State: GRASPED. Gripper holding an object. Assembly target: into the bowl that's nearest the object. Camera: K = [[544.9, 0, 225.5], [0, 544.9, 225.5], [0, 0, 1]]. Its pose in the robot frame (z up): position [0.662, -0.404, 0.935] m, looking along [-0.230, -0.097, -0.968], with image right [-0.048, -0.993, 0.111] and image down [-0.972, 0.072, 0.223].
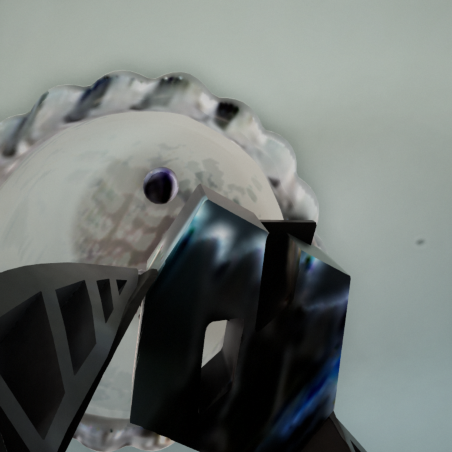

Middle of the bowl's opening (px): x=135, y=278
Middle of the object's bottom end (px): x=233, y=316
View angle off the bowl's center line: 19 deg
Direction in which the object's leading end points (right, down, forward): [-0.10, -0.21, 0.97]
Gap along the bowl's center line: 0.0033 m
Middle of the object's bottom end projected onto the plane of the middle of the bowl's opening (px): x=231, y=310
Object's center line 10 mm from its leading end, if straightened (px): x=238, y=334

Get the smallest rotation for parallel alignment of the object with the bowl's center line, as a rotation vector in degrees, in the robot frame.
[0, -1, 0]

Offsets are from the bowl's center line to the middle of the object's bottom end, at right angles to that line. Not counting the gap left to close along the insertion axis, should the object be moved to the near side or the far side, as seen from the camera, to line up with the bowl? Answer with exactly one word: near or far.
near

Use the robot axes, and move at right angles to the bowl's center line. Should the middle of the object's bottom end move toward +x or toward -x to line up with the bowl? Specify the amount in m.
0.0098 m +x

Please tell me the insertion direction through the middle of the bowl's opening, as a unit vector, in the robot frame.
[0.00, 0.00, -1.00]

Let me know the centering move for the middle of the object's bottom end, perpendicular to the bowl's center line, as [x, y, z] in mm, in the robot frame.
[9.8, 21.4, 0.0]
